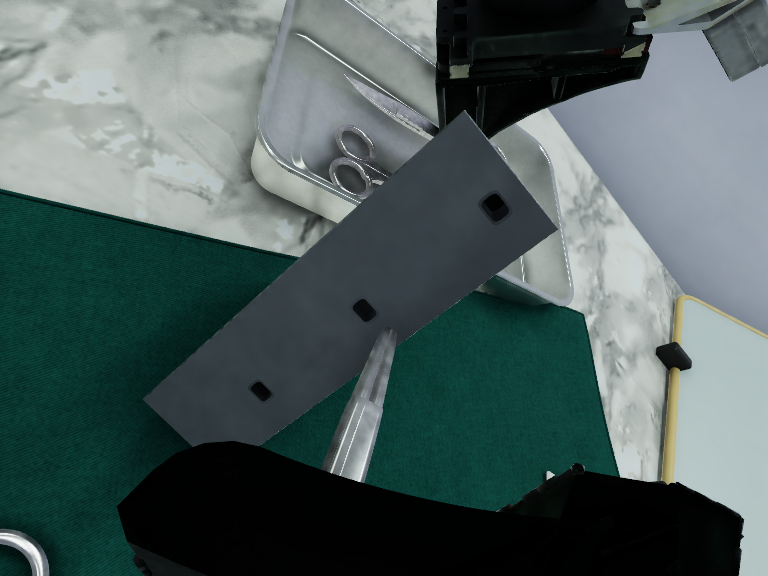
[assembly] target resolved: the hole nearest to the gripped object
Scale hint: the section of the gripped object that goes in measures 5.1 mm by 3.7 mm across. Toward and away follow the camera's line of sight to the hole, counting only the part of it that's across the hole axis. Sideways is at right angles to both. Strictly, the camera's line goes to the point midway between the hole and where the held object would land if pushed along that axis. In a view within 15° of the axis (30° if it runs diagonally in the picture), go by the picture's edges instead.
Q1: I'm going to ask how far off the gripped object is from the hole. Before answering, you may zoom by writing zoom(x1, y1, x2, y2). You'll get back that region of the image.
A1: zoom(310, 270, 500, 460)
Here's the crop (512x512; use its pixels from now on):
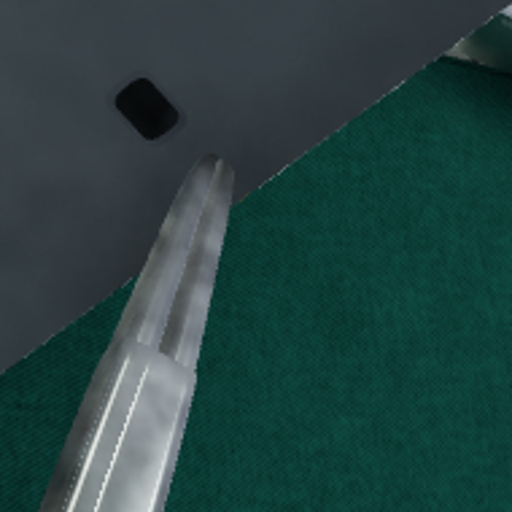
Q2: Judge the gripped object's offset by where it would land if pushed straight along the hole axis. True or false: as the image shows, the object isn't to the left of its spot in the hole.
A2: True
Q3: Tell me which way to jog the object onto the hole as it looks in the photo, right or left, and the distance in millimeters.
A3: Left, 7.3 millimeters
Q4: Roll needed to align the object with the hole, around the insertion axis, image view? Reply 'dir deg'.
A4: cw 16
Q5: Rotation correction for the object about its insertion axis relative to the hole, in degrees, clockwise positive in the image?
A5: +16
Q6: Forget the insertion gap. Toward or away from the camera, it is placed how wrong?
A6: Too much toward the camera
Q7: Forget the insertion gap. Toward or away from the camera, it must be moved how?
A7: Away from the camera
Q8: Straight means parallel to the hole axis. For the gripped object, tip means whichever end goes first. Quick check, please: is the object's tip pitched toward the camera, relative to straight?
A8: Yes
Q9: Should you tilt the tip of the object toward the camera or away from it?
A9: away
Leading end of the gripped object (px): [216, 161]
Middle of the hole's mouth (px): [146, 109]
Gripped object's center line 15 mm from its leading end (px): [166, 311]
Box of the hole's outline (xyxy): [114, 78, 178, 140]
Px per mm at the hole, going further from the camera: 9.6
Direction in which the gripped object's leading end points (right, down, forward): [0.25, -0.65, 0.71]
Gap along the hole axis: 15.7 mm
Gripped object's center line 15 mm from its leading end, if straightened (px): [183, 253]
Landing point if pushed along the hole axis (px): [242, 88]
